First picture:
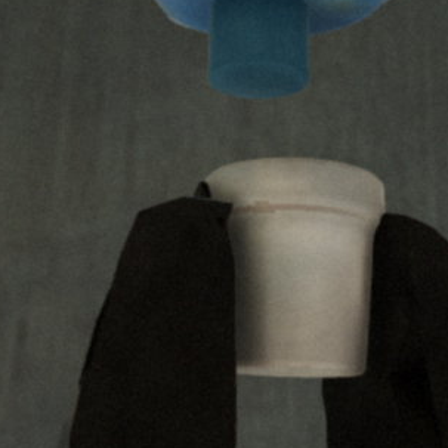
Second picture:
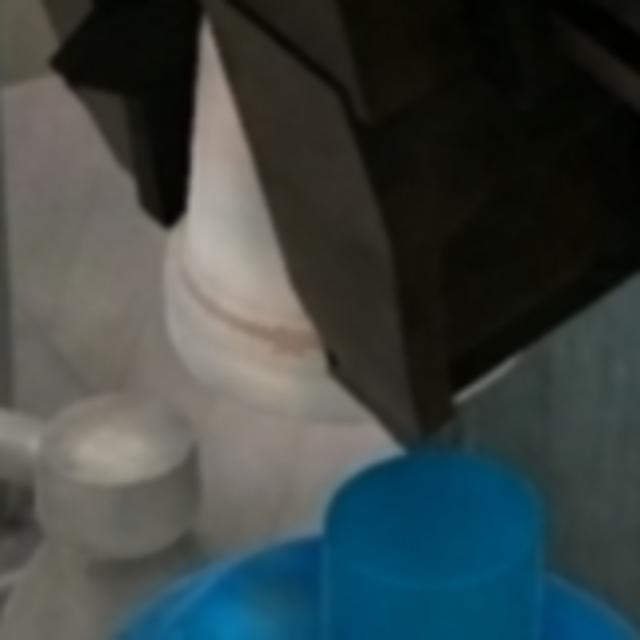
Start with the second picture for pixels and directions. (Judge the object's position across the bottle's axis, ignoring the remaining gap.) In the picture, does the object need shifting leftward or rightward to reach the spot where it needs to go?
It needs shifting rightward.

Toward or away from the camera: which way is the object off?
Away from the camera

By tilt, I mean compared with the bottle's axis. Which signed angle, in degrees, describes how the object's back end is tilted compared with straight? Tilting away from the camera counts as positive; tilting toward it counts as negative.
-3°

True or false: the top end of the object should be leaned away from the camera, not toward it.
True
